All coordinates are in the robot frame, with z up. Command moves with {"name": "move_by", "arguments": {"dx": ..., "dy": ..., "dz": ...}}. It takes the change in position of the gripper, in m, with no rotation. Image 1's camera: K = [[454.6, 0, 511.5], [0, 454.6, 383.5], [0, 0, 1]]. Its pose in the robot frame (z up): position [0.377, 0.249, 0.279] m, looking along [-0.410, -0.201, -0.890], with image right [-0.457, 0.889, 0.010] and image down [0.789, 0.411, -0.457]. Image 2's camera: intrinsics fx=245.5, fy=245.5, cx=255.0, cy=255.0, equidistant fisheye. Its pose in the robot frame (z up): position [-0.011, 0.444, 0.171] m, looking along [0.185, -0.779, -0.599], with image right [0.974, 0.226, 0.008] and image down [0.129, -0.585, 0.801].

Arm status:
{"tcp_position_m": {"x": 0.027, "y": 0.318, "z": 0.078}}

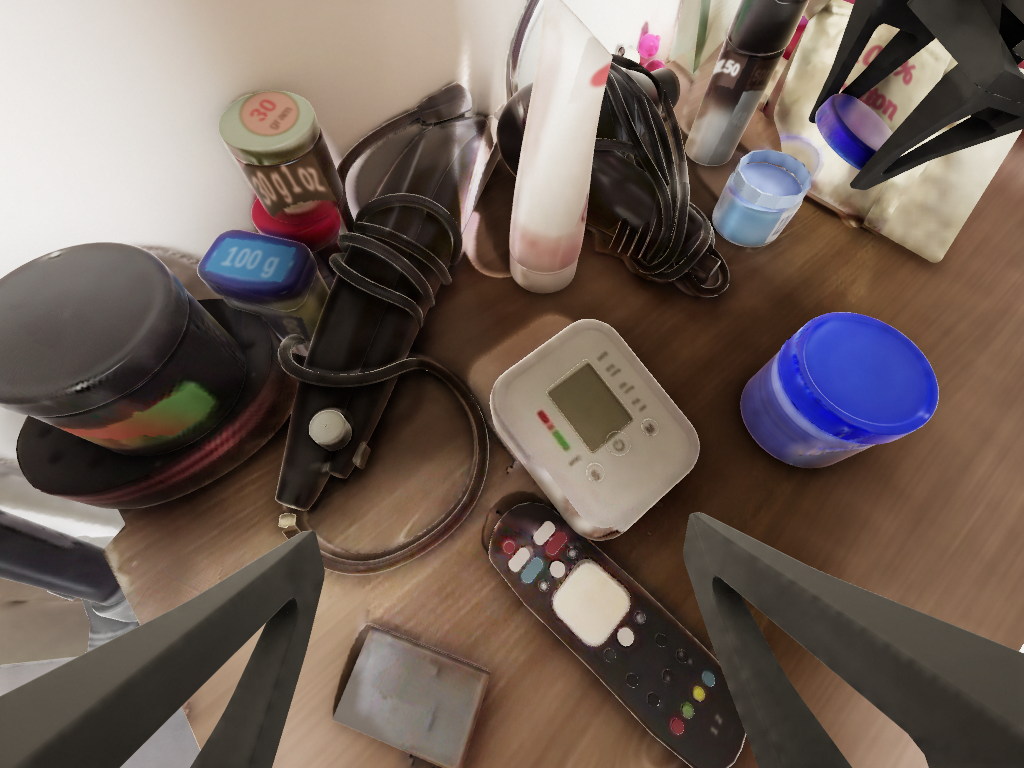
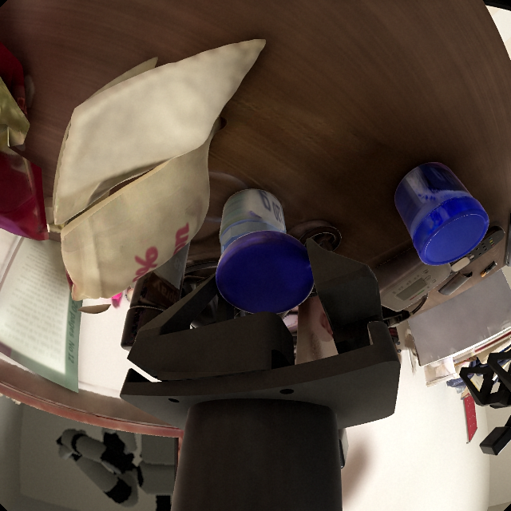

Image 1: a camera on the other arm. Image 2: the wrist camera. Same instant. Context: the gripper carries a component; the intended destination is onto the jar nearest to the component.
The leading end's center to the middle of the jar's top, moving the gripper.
{"name": "move_by", "arguments": {"dx": -0.002, "dy": -0.030, "dz": -0.035}}

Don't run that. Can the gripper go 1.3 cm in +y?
{"name": "move_by", "arguments": {"dx": 0.000, "dy": 0.013, "dz": 0.000}}
